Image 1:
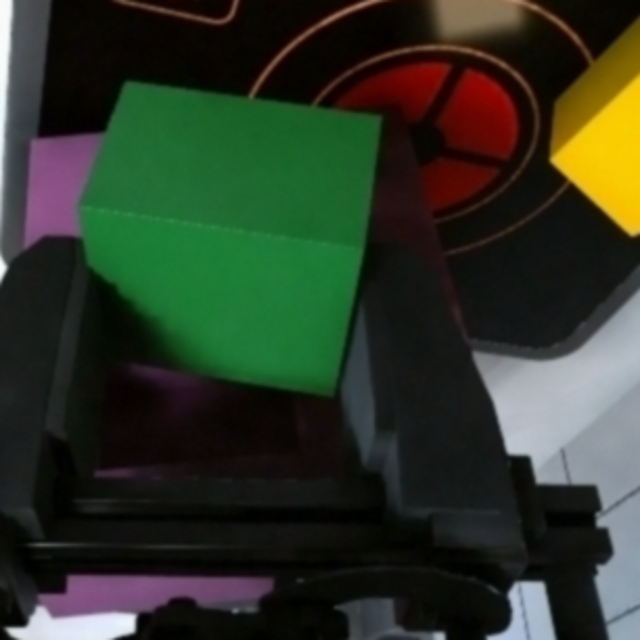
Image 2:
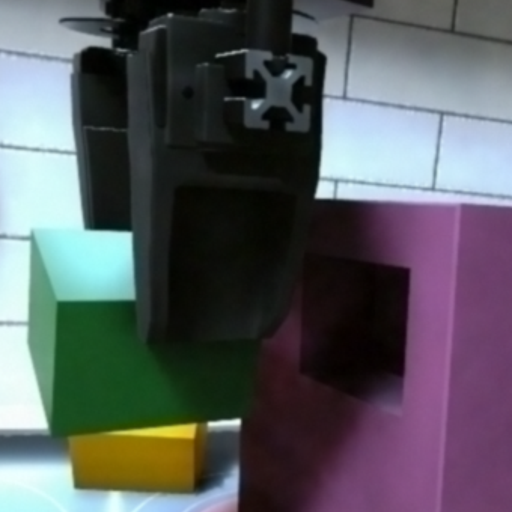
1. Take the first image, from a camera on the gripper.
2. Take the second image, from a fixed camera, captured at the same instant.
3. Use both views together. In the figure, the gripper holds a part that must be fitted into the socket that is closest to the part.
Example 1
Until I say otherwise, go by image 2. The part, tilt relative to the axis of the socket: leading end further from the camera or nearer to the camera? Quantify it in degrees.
3.7° nearer
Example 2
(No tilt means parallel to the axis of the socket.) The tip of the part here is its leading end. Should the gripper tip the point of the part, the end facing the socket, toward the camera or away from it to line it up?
Away from it
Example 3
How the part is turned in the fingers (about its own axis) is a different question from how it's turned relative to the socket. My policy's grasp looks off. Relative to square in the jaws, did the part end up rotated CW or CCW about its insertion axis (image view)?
CW
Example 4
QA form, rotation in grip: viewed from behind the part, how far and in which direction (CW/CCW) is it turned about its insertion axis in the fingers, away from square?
10.0° CW
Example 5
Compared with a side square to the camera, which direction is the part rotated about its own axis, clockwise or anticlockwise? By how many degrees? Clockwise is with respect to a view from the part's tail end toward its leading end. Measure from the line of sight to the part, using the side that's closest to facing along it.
24.6° clockwise
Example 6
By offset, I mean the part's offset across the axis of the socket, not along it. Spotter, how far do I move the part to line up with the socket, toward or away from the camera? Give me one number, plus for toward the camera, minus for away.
+9 mm
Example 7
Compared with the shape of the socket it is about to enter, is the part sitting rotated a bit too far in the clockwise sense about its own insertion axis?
Yes
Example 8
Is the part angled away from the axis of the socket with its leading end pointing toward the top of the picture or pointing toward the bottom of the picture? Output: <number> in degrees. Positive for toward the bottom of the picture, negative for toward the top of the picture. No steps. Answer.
1.2
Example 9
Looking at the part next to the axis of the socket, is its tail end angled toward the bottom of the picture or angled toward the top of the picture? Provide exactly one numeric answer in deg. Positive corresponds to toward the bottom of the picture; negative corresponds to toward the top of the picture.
-1.2
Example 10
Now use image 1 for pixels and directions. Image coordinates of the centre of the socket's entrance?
(189, 391)
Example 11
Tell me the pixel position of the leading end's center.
(232, 315)
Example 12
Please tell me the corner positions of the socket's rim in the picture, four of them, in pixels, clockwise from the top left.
(80, 339), (289, 318), (308, 450), (78, 472)
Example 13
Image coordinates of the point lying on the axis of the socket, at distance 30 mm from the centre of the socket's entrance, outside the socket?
(173, 297)
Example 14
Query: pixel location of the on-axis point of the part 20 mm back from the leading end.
(234, 238)
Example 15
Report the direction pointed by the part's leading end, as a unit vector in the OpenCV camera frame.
[-0.02, 0.57, 0.82]
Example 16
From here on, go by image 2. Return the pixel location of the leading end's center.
(227, 320)
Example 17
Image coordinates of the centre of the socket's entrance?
(348, 327)
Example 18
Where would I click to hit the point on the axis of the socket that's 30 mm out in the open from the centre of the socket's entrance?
(222, 334)
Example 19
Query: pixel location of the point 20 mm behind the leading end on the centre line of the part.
(131, 322)
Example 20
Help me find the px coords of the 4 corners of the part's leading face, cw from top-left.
(207, 234), (268, 298), (249, 418), (195, 336)
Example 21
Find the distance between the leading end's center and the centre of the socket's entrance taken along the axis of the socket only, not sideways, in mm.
25
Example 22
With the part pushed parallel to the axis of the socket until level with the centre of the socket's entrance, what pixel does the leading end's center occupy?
(326, 315)
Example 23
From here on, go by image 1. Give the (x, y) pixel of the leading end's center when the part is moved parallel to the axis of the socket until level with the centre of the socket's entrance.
(238, 392)
